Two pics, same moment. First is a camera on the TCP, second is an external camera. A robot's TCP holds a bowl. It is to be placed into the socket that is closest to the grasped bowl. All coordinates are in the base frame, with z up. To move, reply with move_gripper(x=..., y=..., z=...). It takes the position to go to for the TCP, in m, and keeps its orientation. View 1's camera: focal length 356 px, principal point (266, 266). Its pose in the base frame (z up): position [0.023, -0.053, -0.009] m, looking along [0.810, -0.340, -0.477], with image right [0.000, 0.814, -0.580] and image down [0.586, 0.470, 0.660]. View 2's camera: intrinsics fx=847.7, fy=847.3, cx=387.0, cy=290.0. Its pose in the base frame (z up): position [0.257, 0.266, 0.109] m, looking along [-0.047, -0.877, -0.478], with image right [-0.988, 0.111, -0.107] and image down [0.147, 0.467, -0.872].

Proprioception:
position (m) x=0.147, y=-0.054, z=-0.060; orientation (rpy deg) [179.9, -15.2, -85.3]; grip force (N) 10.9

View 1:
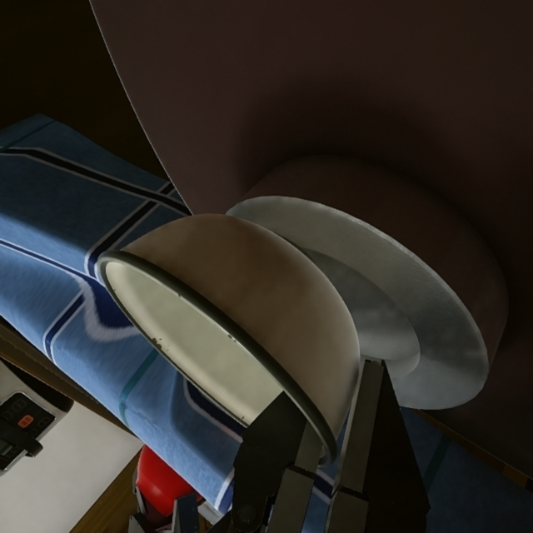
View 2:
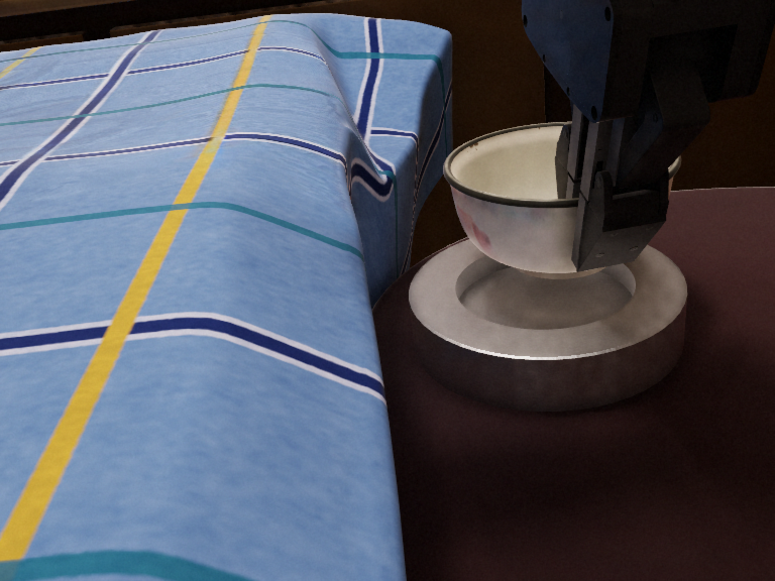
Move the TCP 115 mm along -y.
move_gripper(x=0.147, y=-0.169, z=-0.060)
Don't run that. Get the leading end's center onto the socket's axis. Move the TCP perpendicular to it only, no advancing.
move_gripper(x=0.162, y=-0.031, z=-0.060)
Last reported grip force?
10.9 N
